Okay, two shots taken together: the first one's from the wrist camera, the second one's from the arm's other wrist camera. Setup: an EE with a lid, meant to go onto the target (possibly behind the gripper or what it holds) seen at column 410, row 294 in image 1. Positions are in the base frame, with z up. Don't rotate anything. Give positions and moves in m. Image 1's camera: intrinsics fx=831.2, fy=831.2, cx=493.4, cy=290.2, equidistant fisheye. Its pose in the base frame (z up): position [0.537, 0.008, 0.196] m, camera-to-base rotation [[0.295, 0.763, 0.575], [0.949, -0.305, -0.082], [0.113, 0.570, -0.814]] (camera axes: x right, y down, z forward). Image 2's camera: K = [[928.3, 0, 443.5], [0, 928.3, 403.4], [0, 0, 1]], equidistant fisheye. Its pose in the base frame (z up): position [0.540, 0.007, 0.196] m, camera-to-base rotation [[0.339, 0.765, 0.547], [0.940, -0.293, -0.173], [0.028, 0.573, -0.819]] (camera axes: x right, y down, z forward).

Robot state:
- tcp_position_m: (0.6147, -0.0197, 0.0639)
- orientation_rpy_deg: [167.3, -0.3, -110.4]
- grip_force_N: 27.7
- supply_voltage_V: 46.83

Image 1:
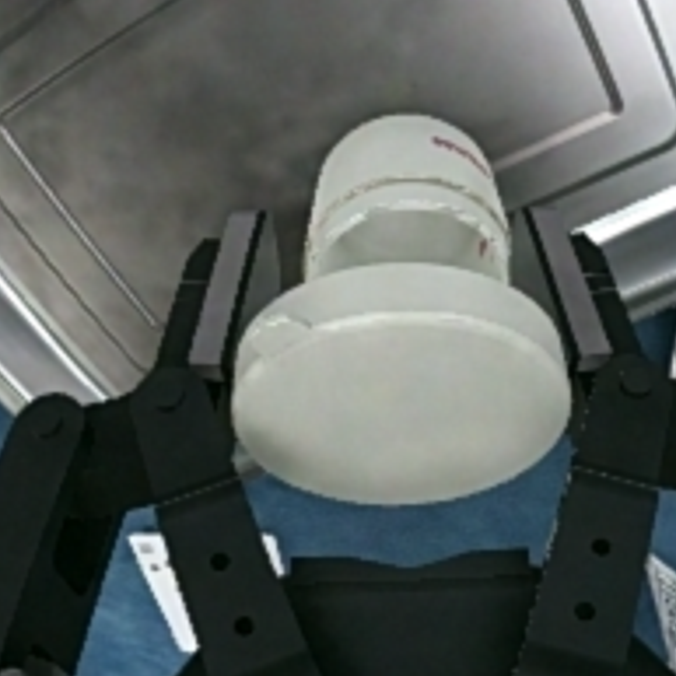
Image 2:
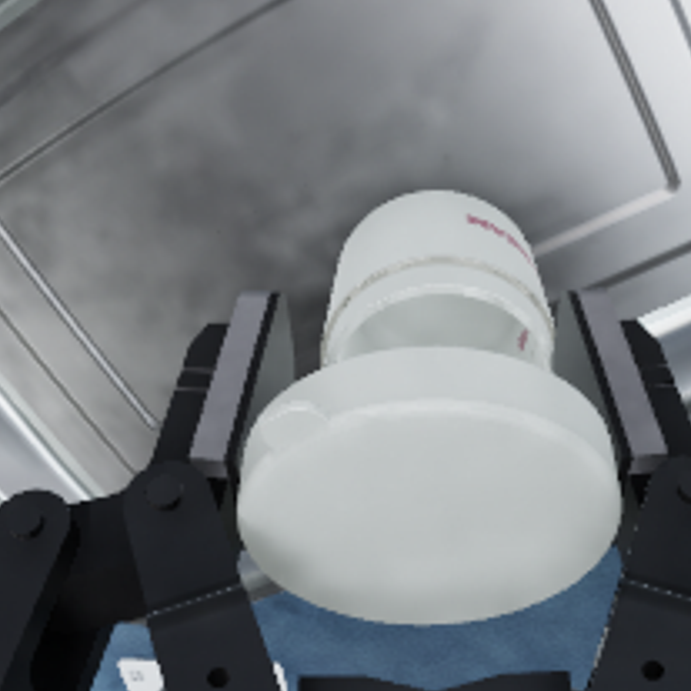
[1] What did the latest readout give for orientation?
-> [167.3, -0.3, -110.4]

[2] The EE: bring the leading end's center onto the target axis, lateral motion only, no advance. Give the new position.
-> (0.6290, -0.0218, 0.0639)
